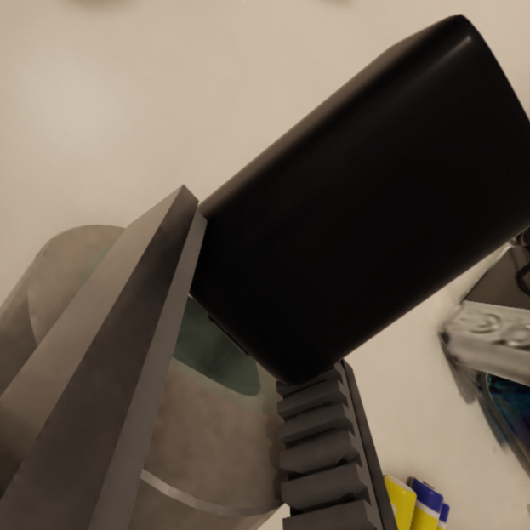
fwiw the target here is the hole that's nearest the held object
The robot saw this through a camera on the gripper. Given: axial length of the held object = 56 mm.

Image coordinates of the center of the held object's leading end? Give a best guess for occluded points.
(223, 313)

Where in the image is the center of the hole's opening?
(186, 324)

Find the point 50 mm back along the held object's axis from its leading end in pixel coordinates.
(456, 135)

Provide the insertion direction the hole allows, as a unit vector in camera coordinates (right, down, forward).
[-0.61, 0.77, 0.17]

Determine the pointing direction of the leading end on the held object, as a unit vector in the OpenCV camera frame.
[-0.77, 0.63, 0.12]

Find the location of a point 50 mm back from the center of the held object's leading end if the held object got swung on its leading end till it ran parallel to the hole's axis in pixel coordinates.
(417, 87)

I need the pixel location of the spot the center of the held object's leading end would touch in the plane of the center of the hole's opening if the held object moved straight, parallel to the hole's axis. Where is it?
(187, 354)

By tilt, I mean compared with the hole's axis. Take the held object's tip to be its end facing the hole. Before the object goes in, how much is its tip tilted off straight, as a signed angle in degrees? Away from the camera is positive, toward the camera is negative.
-5°

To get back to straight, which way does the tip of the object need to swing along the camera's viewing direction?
Away from the camera

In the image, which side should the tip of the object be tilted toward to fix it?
Right

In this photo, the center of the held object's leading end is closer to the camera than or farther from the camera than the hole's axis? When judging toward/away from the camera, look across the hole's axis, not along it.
closer

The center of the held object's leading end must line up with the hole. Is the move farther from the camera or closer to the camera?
farther

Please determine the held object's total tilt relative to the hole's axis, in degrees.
12 deg
